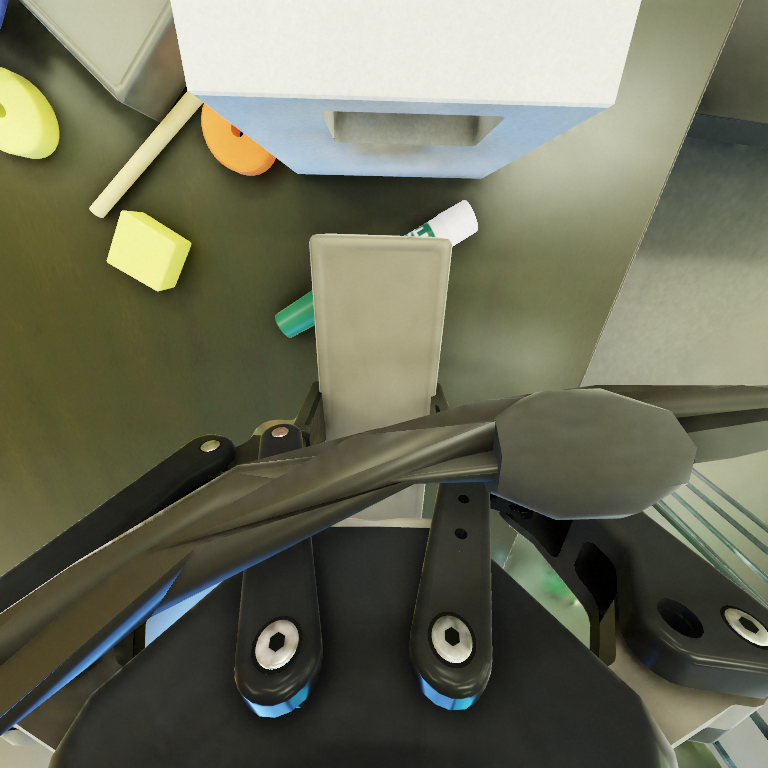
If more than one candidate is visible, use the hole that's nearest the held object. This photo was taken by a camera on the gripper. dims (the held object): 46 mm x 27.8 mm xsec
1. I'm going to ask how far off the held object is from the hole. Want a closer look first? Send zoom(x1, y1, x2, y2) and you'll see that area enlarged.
zoom(180, 10, 640, 470)
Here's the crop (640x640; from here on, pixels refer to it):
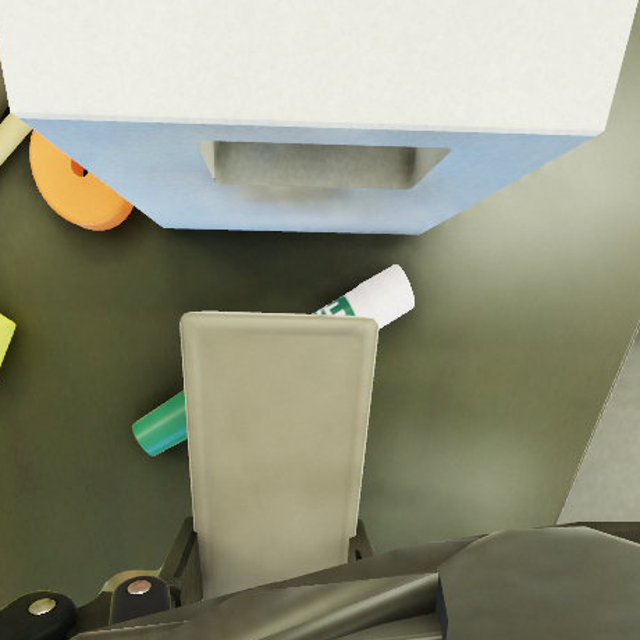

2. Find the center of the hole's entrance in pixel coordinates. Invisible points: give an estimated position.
(318, 168)

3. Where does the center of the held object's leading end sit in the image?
(280, 314)

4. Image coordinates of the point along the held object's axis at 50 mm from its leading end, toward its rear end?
(276, 495)

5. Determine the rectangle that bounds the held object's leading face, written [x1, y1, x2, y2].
[178, 310, 379, 318]

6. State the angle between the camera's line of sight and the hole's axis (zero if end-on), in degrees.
76°

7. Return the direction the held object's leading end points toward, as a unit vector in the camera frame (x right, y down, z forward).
[0.03, -0.90, -0.44]

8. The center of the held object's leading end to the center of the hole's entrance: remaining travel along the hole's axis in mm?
28.6 mm

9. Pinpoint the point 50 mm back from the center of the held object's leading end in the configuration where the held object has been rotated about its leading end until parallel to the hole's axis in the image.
(277, 496)

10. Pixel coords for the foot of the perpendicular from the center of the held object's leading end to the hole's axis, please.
(312, 314)

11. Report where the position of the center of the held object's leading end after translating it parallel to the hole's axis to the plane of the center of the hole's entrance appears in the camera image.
(282, 174)

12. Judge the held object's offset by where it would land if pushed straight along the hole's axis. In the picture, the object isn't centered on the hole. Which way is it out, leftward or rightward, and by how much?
Leftward, 8.0 mm

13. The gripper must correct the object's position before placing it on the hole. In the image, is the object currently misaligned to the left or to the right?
To the left

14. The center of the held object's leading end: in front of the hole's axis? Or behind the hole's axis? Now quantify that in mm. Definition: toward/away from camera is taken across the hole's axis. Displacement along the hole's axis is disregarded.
Behind, 4.9 mm

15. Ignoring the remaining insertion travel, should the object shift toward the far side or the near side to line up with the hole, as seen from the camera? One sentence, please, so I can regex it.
It should shift toward the near side.
